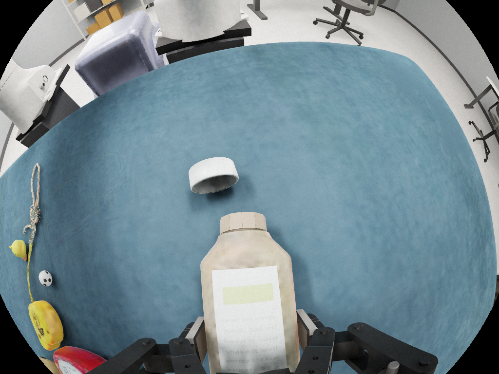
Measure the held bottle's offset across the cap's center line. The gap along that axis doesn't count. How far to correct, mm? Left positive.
14.1 mm

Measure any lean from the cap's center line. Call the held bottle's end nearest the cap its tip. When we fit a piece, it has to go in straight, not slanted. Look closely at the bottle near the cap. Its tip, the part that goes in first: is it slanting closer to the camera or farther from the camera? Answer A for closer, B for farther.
B

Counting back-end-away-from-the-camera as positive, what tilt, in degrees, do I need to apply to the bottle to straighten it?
11 degrees

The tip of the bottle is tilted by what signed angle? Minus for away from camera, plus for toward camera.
-11°

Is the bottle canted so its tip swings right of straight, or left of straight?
Right

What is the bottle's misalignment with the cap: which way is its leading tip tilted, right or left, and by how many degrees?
Right, 12 degrees

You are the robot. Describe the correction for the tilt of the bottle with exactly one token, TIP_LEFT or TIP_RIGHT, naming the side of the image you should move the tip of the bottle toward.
TIP_LEFT
